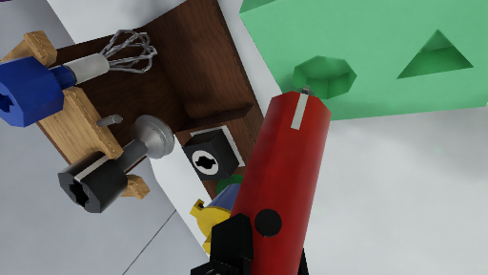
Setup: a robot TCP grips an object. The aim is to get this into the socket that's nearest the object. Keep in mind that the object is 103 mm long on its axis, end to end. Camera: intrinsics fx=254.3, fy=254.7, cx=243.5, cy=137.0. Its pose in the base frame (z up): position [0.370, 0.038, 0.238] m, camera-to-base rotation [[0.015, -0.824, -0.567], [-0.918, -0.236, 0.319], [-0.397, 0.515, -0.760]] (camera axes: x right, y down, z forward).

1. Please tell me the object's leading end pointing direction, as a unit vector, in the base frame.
[0.45, 0.04, -0.89]

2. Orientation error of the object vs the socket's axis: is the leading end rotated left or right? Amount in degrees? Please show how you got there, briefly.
Leading end at [304, 91]
50 mm back along its center line: [283, 165]
If it were straight, that would be at [295, 167]
The difference has a component of 11.6 px left
At about 1.97 px/mm, that's 11.6 / 1.97 = 5.9 mm
Its back end leans asin(5.9 / 50) = 7° that way, so its leading end points right
Final answer: 7° right

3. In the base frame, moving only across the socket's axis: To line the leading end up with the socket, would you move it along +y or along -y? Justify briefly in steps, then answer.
Move right ≈ 9.5 mm, along [0.07, -0.99, -0.14]
Move farther from the camera ≈ -0.6 mm, along [-0.89, 0.01, -0.45]
y: 9.5 × -0.99 + -0.6 × 0.01 = -9.4 mm
Final answer: -y

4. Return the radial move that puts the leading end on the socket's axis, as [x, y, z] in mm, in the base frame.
[1.2, -9.4, -1.1]

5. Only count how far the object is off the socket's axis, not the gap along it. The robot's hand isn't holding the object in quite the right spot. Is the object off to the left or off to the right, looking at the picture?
It's off to the left.

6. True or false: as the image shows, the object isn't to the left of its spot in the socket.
False

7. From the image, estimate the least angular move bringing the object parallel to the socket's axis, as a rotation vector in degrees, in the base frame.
[6, 0, 3]
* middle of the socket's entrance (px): [322, 79]
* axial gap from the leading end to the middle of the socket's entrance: 9.8 mm
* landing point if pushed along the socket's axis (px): [306, 79]
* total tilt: 7°
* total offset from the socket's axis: 9.5 mm
